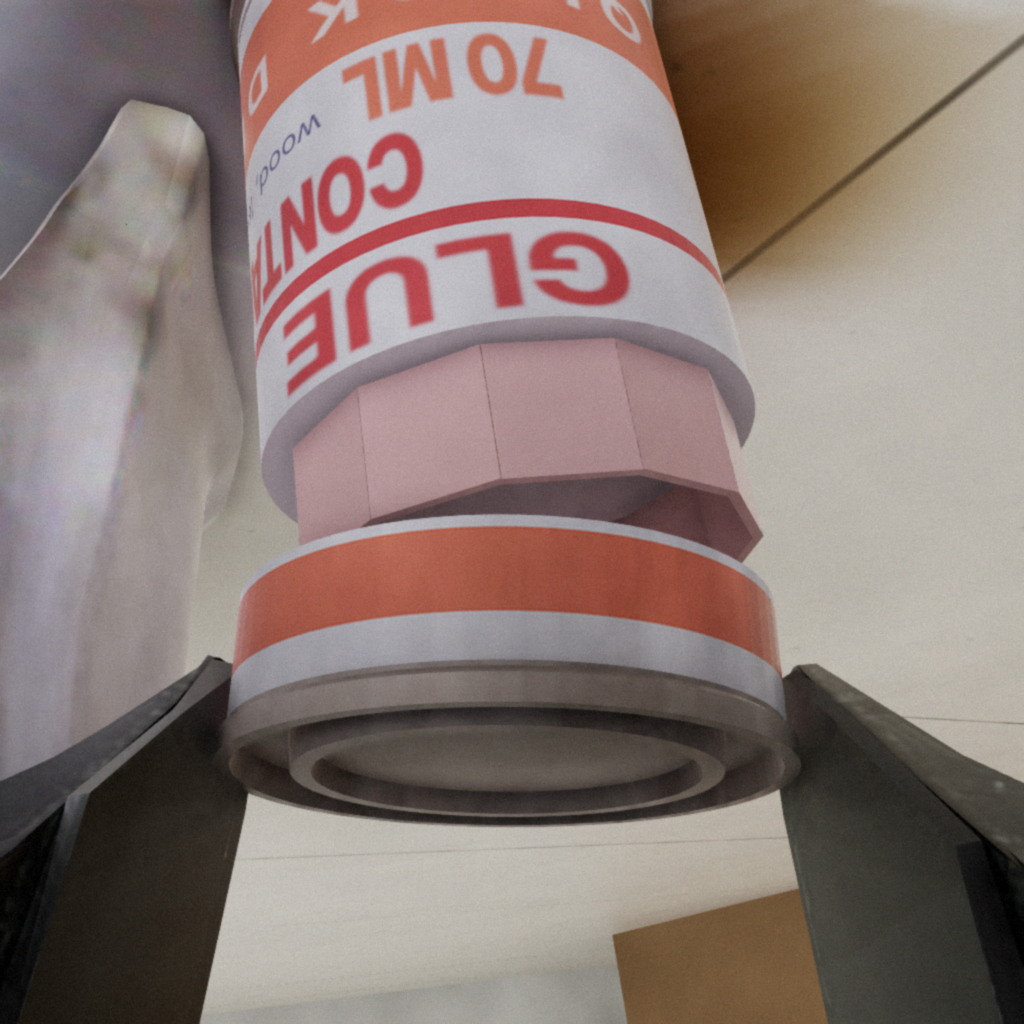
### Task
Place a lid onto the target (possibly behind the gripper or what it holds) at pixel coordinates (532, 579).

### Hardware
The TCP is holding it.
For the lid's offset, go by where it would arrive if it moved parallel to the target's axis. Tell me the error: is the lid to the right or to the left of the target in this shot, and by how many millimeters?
To the left, 4.0 millimeters
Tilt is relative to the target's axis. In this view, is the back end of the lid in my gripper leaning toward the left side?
Yes
